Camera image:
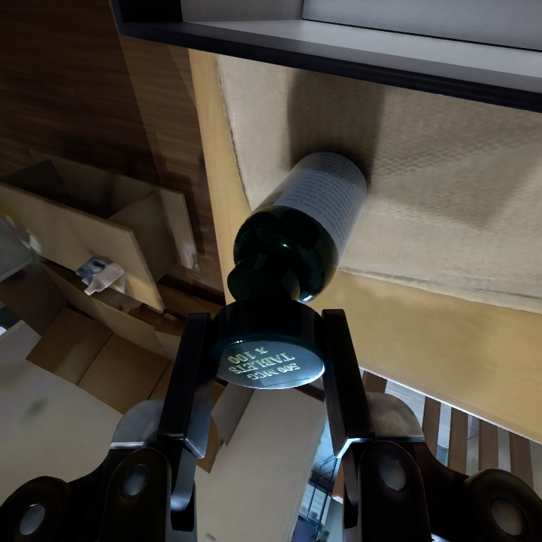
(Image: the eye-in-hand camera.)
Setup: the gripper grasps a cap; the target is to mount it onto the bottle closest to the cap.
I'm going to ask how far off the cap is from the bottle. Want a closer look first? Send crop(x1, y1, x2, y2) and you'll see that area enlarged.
crop(200, 180, 440, 420)
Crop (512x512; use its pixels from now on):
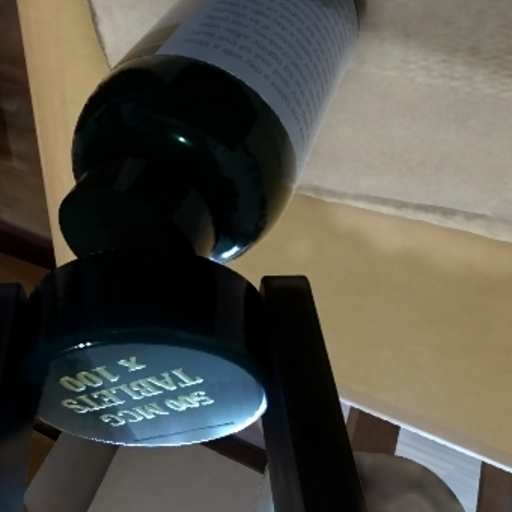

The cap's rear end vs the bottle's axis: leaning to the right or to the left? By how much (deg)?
right, 23°

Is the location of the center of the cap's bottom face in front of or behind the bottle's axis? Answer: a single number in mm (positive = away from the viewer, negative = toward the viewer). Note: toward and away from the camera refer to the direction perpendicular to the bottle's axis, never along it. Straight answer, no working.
-6

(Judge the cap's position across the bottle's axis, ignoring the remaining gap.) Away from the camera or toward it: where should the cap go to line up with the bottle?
Away from it
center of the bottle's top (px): (126, 247)
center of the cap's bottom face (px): (146, 319)
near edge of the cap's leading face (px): (187, 249)
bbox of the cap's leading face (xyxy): [27, 245, 266, 373]
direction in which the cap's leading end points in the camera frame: [0.02, -0.72, 0.69]

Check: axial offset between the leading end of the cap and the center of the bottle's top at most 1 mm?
no
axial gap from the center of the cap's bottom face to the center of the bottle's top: 14 mm
